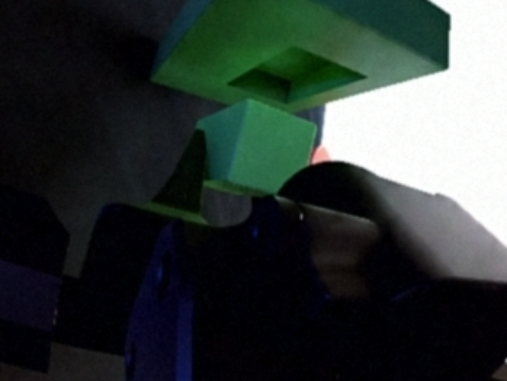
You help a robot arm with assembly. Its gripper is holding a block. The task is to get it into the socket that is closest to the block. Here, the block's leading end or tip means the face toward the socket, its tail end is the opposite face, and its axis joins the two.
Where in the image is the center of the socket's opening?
(289, 80)

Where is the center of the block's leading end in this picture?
(249, 121)

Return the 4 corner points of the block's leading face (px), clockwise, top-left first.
(197, 119), (248, 97), (318, 124), (250, 138)

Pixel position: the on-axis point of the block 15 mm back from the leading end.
(240, 156)

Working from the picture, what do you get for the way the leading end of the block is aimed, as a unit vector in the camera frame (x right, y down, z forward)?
[0.23, -0.95, 0.22]

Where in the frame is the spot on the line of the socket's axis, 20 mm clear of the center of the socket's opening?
(280, 125)

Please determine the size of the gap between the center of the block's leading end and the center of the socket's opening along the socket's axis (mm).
21.1

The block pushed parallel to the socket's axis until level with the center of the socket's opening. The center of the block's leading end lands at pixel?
(259, 74)

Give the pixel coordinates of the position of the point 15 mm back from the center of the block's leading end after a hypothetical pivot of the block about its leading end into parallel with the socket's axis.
(242, 157)

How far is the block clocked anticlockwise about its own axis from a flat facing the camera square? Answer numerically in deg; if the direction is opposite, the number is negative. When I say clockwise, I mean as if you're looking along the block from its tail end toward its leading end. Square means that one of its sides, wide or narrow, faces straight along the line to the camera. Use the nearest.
-21

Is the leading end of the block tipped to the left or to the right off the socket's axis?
right

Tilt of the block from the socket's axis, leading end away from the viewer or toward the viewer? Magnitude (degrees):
1 deg away
